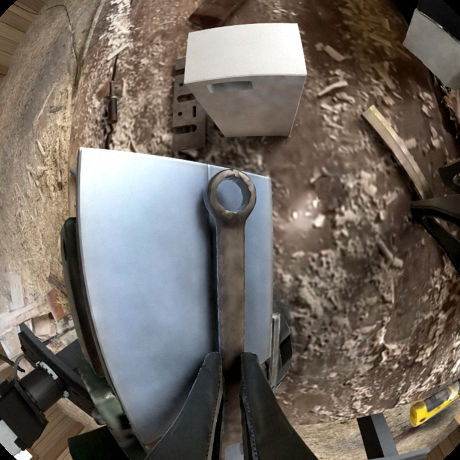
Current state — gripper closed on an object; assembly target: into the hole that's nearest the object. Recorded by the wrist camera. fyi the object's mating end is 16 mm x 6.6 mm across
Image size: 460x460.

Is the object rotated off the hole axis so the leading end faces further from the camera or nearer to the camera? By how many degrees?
7 degrees further
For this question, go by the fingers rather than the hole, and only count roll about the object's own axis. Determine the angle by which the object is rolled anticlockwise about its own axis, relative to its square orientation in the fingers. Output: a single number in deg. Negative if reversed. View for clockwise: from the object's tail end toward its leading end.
-22
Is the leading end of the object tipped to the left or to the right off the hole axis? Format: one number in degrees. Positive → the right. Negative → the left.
1
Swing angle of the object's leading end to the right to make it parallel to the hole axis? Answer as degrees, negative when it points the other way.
-1
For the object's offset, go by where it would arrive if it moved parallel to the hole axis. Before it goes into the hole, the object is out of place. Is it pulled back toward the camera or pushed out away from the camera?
Pulled back
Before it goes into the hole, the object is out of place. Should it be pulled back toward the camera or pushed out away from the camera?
Pushed out
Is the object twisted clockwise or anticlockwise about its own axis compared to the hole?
clockwise
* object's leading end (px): (230, 170)
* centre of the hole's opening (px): (229, 86)
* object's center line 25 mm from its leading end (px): (229, 250)
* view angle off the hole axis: 60 degrees
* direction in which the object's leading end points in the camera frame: [0.01, -1.00, -0.01]
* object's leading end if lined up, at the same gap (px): (230, 173)
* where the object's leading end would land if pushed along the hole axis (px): (229, 75)
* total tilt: 7 degrees
